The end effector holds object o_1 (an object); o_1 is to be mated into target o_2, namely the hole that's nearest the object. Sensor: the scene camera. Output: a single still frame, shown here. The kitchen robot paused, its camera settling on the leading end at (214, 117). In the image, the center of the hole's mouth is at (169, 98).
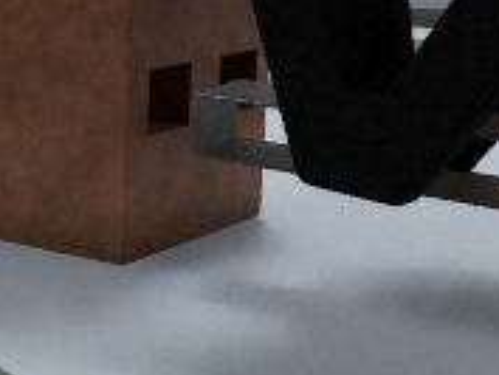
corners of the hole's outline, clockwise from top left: (149, 70), (191, 61), (189, 125), (147, 136)

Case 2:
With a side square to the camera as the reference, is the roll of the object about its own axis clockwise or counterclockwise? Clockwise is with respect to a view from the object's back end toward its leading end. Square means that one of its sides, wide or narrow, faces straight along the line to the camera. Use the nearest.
counterclockwise

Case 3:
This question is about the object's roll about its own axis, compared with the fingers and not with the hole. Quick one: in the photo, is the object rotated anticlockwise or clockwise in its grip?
It's rotated anticlockwise in its grip.

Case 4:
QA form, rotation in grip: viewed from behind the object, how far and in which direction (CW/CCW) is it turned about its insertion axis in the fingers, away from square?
7° CCW

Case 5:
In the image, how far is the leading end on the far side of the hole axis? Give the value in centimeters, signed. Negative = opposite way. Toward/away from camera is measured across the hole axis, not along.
-0.46

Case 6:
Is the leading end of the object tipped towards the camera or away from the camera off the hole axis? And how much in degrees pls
towards, 1 degree

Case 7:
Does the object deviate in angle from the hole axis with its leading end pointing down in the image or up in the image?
up
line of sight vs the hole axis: 61 degrees
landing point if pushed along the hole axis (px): (153, 112)

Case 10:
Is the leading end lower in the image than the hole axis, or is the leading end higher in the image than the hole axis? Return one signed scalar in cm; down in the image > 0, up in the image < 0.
0.26

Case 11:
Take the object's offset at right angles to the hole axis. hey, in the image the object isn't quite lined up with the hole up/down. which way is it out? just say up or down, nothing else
down
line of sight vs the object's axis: 64 degrees
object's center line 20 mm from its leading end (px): (350, 137)
